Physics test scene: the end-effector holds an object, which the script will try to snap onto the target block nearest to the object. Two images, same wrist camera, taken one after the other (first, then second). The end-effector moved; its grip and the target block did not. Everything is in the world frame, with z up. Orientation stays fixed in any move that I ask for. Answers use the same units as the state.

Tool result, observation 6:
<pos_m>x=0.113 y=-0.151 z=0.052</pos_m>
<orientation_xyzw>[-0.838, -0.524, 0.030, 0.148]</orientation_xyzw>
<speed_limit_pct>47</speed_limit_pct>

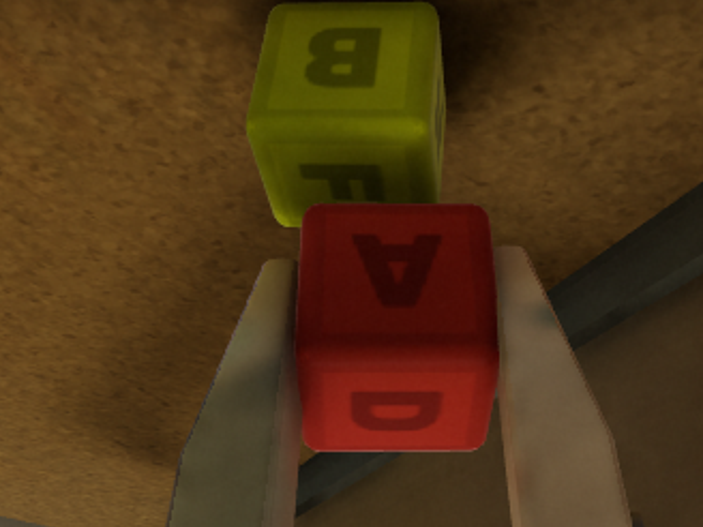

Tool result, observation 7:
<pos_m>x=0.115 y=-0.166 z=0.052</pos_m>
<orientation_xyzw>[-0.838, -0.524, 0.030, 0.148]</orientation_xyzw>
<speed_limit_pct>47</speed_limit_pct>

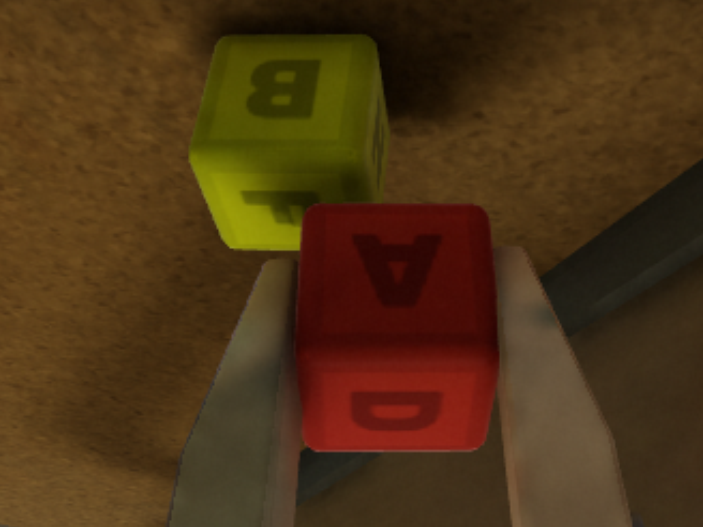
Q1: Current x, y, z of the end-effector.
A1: x=0.115 y=-0.166 z=0.052

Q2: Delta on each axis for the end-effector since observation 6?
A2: x=0.002 y=-0.015 z=0.000

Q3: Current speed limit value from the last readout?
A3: 47%
